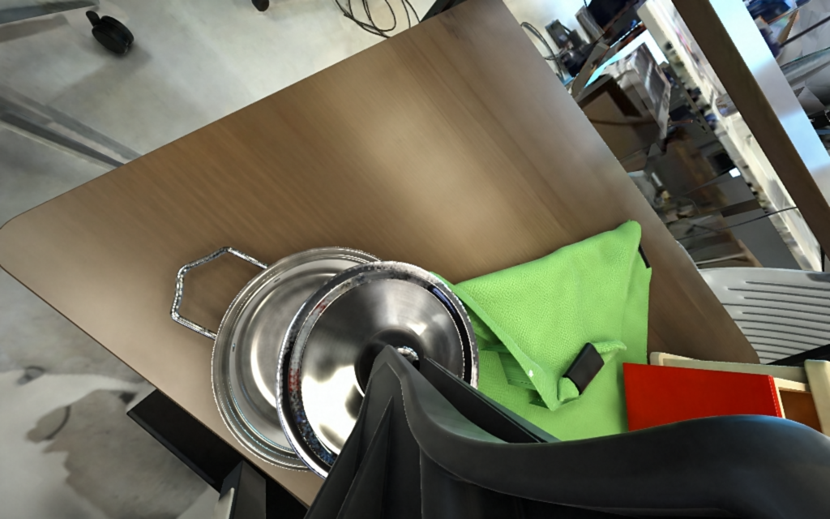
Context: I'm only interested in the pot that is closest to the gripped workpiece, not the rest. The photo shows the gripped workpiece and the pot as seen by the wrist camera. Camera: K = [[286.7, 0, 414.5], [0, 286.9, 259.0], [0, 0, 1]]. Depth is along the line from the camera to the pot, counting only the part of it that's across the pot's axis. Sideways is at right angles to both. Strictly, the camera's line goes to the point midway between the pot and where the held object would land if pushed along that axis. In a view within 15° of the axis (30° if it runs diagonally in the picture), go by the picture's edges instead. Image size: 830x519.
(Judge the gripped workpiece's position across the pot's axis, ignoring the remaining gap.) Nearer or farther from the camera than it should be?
farther

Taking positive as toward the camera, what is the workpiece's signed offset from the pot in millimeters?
-23.7 mm

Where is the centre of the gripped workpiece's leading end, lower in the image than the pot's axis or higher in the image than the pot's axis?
lower

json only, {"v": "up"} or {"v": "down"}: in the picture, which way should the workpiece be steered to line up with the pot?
{"v": "up"}

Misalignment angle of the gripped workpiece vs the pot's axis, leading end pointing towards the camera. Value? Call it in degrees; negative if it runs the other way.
0

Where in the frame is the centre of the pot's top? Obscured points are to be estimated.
(339,348)

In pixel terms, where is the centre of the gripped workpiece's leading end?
(391,364)

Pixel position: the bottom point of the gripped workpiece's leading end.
(360,489)

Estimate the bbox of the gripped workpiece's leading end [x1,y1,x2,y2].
[274, 261, 476, 489]

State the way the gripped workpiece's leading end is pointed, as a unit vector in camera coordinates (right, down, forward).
[-0.44, 0.21, 0.87]

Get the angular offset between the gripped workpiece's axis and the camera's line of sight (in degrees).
23°

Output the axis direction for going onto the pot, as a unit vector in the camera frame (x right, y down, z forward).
[-0.45, 0.22, 0.87]

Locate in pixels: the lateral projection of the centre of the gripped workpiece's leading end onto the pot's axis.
(344,349)

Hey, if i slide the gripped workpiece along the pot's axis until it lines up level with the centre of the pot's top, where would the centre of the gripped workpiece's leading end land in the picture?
(384,362)
